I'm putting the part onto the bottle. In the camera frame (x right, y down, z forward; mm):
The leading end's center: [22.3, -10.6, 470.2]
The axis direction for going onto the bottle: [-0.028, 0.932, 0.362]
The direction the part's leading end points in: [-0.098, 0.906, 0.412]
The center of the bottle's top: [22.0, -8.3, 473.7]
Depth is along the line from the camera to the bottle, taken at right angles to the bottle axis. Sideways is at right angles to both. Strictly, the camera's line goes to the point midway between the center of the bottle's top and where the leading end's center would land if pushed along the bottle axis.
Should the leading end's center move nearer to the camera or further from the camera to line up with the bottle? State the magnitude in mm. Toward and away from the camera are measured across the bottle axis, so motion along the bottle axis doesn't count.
further, 2.5 mm
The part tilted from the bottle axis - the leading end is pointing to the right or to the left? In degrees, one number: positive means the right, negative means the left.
-4
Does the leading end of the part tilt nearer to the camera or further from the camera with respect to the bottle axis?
further
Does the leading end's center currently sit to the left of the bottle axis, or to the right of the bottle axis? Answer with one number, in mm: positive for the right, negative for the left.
0.3
